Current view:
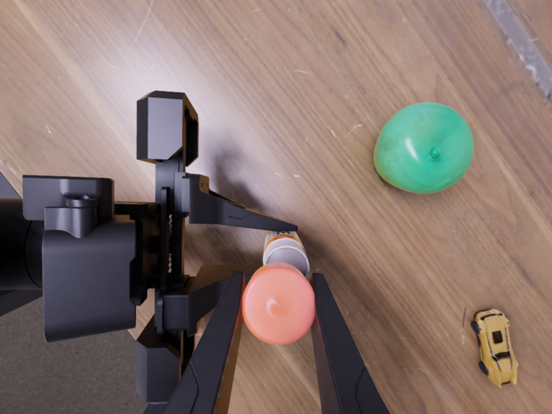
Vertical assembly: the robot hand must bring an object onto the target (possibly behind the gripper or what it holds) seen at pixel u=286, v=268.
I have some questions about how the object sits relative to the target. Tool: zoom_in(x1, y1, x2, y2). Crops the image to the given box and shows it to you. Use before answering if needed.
zoom_in(220, 220, 380, 380)
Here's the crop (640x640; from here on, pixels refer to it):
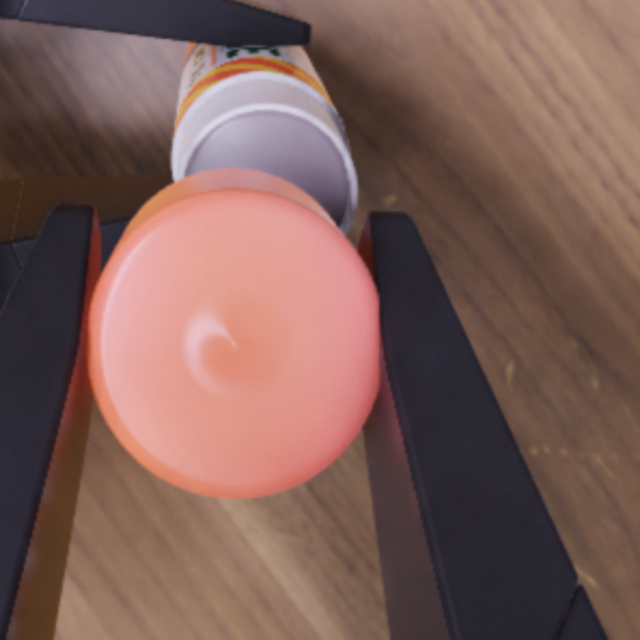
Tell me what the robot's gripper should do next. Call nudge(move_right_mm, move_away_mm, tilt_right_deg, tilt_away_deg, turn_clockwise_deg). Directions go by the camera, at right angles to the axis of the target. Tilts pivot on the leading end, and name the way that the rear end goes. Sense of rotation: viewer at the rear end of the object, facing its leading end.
nudge(5.6, -2.5, -1, 11, 0)
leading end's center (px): [232, 293]
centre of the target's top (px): [266, 194]
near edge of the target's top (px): [256, 103]
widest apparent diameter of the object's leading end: 256 px
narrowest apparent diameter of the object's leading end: 247 px
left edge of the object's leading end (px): [108, 309]
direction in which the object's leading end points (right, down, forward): [-0.01, 0.12, 0.99]
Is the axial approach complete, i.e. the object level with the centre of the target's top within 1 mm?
no
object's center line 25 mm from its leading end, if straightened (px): [238, 400]
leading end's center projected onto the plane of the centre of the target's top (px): [227, 217]
